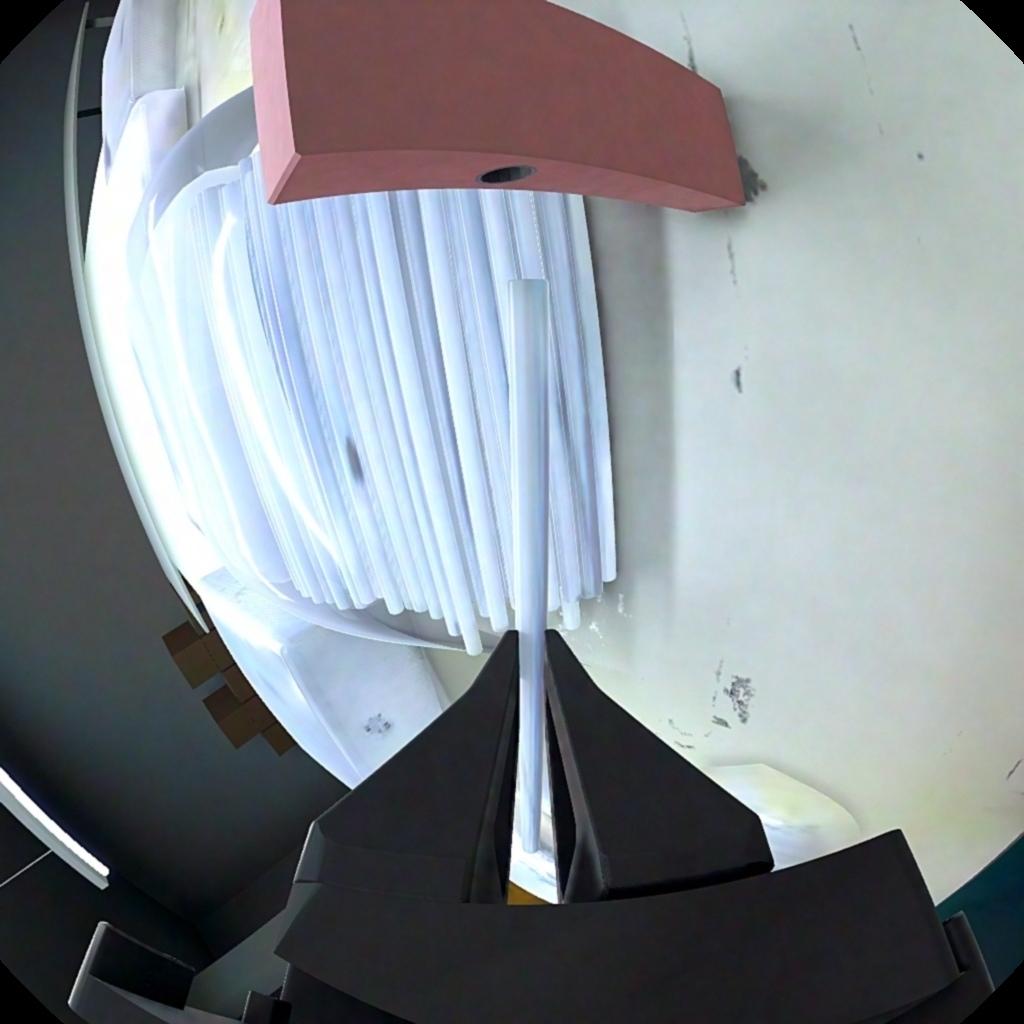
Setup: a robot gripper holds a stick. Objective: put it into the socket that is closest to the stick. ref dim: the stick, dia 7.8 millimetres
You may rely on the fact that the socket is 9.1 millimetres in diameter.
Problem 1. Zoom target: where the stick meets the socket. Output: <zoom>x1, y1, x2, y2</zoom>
<zoom>370, 90, 720, 440</zoom>
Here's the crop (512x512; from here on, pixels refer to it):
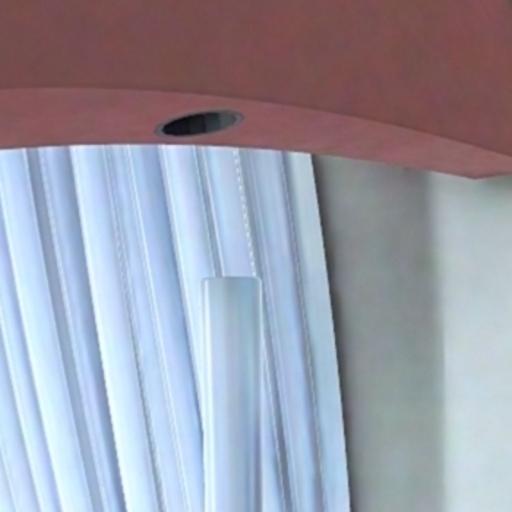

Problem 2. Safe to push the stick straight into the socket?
No. Swing the stick's rear end 8.4 degrees right, pivoting on its leading end. Move the stick 4 mm to the near side. Then guide it straight in.

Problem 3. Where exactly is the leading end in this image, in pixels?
(230, 277)

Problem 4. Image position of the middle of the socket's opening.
(199, 124)

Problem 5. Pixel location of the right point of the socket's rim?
(237, 118)

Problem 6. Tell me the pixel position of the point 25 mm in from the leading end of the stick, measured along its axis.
(233, 468)

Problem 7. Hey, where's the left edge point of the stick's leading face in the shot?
(198, 278)

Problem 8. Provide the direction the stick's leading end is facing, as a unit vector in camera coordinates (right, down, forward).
[-0.03, -0.90, -0.43]

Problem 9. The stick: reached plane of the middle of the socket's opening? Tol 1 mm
No

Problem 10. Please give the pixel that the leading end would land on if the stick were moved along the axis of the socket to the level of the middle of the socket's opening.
(203, 133)

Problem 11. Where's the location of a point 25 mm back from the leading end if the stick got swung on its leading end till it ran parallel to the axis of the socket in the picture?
(261, 466)
